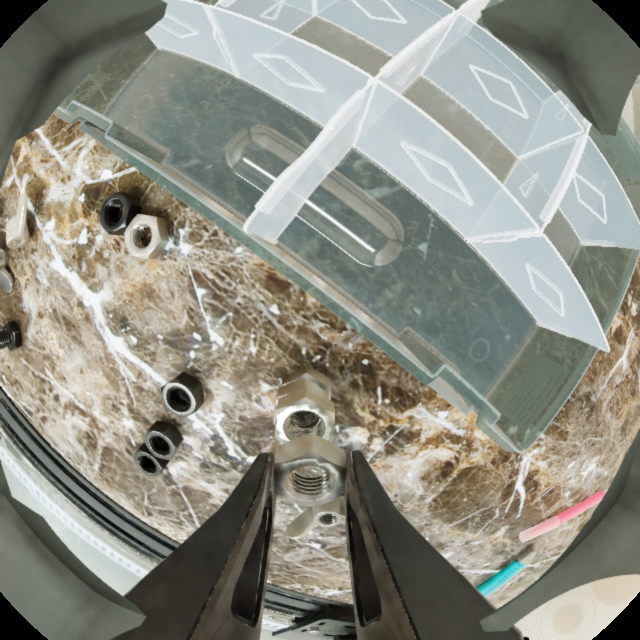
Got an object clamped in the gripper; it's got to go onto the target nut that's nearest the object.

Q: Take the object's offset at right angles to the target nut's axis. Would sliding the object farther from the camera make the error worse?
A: Yes

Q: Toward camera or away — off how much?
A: 5.8 mm away from the camera.

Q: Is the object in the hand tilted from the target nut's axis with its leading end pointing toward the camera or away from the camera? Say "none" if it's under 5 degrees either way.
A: none

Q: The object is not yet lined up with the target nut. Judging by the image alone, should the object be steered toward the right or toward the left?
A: Toward the left

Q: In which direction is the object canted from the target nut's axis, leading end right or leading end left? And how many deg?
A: 0 degrees
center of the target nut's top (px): (304, 428)
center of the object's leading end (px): (309, 461)
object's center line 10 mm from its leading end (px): (309, 479)
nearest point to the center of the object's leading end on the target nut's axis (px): (302, 448)
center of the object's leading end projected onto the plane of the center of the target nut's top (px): (310, 440)
